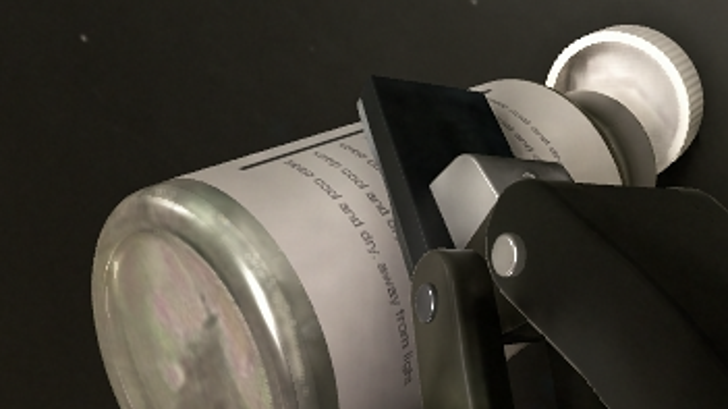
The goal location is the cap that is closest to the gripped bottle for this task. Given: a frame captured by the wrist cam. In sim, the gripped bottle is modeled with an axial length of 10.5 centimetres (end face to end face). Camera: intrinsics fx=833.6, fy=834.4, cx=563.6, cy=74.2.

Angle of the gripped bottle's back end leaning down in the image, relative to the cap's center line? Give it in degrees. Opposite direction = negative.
+1.2
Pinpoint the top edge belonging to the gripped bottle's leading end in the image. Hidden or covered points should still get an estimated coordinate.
[591, 90]
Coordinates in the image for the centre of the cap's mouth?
[613, 108]
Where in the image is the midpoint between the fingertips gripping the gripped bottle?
[361, 191]
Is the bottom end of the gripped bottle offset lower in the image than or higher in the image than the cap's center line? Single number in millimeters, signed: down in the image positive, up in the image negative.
+9.1
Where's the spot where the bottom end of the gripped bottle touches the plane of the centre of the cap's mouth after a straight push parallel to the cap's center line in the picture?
[616, 143]
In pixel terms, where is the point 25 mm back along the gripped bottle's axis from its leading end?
[529, 192]
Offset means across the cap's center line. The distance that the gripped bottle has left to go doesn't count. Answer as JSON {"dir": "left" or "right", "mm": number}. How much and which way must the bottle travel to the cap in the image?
{"dir": "left", "mm": 0.9}
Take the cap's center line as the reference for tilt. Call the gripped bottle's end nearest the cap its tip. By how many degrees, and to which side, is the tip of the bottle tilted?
9.8° to the right
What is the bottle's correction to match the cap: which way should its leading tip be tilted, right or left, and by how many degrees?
Left, 9.8 degrees
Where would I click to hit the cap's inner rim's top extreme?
[614, 40]
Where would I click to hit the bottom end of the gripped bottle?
[591, 161]
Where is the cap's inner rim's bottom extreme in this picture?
[612, 174]
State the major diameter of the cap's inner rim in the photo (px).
138 px
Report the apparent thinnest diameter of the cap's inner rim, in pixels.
123 px
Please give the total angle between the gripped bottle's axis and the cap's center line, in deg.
9.9°
